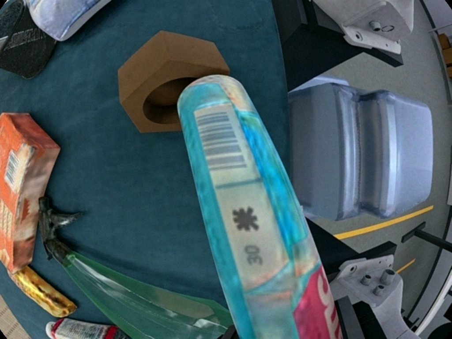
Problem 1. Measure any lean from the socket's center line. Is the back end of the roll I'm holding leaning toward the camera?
Yes.
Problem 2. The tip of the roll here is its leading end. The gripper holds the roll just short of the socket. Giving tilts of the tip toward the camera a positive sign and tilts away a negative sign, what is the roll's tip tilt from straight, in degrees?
-13°
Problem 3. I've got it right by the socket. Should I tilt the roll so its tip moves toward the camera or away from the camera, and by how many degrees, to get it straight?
Tip toward the camera, 13°
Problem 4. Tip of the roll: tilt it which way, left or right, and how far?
4° to the left
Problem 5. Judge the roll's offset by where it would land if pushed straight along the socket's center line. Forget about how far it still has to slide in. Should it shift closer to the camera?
Yes
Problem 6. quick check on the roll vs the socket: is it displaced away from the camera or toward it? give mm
away from the camera, 2 mm
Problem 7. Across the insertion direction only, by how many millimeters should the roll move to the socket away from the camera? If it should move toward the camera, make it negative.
-2 mm
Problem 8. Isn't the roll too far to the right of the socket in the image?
Yes
